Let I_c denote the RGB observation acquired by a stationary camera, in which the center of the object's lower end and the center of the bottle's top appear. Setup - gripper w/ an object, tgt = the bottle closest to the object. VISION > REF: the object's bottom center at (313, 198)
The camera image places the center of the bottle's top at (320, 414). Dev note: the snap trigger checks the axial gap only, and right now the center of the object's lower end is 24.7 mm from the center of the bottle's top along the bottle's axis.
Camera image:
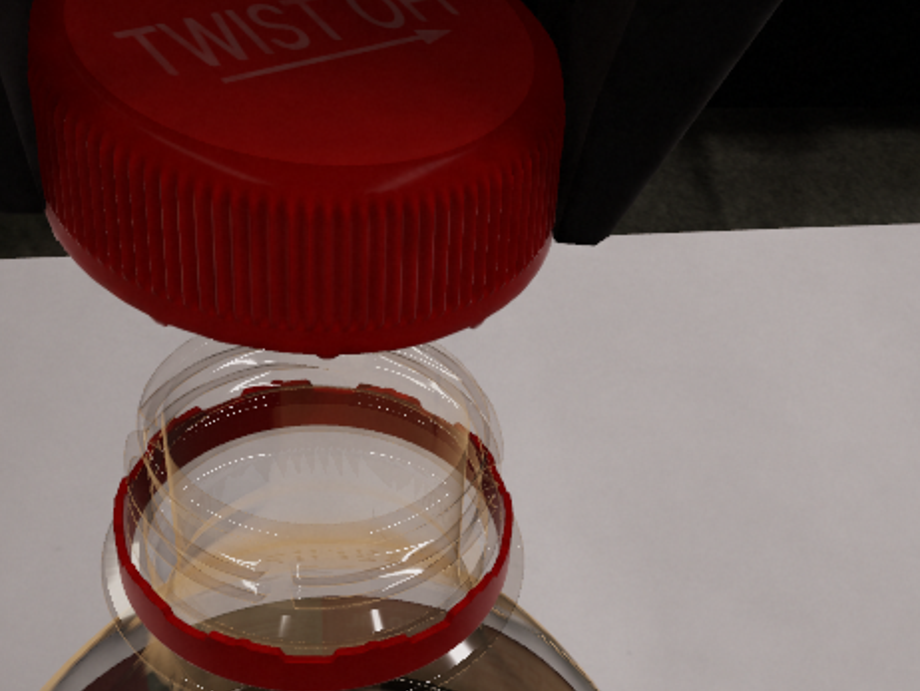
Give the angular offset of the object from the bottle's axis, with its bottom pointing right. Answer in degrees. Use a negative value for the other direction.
-1
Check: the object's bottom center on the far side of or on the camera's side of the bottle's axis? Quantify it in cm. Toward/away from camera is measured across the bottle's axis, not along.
0.4 cm to the camera's side
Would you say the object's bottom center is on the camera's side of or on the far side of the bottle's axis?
camera's side
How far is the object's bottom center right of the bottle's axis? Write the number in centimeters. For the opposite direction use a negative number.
0.0
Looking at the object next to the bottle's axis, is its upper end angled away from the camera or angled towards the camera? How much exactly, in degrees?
0°
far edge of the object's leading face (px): (311, 61)
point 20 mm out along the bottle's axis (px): (317, 210)
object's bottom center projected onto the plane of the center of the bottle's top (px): (318, 456)
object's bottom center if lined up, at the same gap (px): (316, 155)
